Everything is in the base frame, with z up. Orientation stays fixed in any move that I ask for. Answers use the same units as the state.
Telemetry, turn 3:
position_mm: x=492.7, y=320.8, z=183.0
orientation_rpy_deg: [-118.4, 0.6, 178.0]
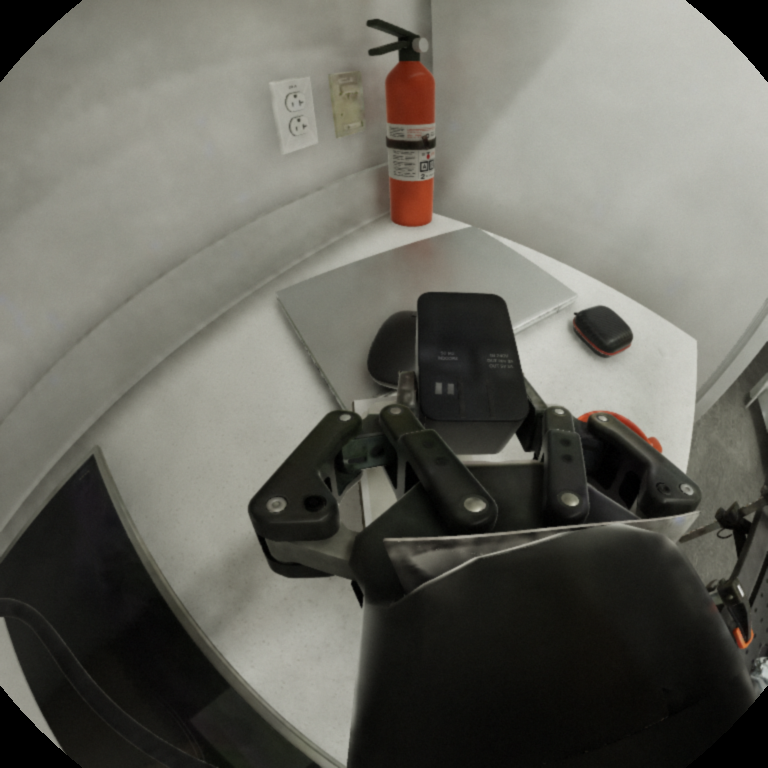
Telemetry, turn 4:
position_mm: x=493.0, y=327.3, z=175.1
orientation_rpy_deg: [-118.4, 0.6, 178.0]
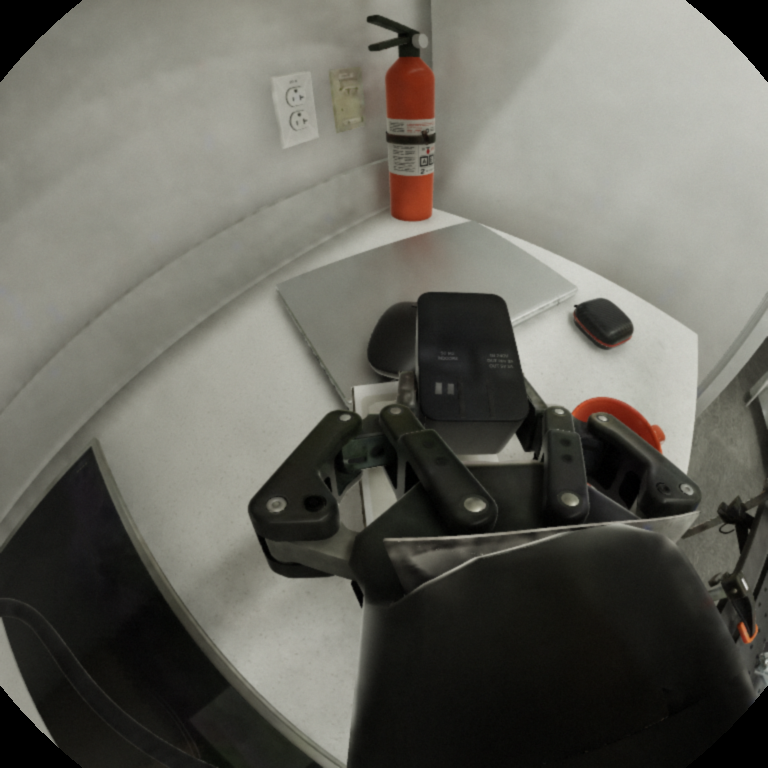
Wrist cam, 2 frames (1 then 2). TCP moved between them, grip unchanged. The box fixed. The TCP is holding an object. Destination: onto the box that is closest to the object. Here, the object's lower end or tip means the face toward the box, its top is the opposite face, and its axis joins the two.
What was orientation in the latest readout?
[-118.4, 0.6, 178.0]
